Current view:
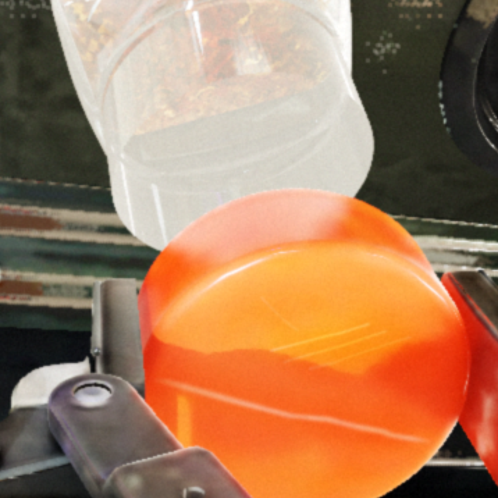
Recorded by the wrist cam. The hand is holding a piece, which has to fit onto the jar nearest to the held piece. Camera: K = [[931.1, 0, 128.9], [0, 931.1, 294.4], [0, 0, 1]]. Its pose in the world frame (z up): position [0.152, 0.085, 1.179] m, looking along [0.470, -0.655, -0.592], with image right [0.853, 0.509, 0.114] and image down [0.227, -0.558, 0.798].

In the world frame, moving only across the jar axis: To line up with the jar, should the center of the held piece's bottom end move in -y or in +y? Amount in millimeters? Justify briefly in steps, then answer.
Move right ≈ -0.3 mm, along [0.69, 0.72, 0.00]
Move away from the camera ≈ -12.0 mm, along [0.72, -0.69, 0.00]
y: -0.3 × 0.72 + -12.0 × -0.69 = 8.1 mm
Final answer: 8.1 mm +y
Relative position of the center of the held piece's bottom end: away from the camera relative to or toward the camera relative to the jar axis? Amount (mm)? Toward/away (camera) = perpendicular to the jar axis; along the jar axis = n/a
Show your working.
Leading end at [282, 327], jar at [242, 177]
Gap along the axis ≈ 27.3 mm
Pushed straight on, it lands at [254, 216]
Its miss has a component of 40.0 px away from the camera
Scale that way ≈ 3.34 px/mm
Offset = 40.0 / 3.34 = 12.0 mm
Final answer: 12.0 mm away
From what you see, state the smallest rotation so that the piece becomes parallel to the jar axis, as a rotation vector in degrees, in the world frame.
[18, 16, 0]
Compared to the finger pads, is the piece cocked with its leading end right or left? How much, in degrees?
0 degrees
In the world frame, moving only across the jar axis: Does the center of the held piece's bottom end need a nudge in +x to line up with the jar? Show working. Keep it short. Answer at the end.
Move right ≈ -0.3 mm, along [0.69, 0.72, 0.00]
Move away from the camera ≈ -12.0 mm, along [0.72, -0.69, 0.00]
x: -0.3 × 0.69 + -12.0 × 0.72 = -8.8 mm
Final answer: No
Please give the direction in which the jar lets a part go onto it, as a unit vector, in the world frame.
[0.00, 0.00, -1.00]
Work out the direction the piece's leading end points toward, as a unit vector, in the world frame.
[0.28, -0.31, -0.91]
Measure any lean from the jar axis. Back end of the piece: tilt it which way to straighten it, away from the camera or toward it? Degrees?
Away from the camera, 24°
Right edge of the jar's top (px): [375, 141]
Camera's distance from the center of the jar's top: 18.0 cm
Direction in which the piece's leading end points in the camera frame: [-0.03, -0.49, 0.87]
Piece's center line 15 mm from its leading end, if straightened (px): [300, 397]
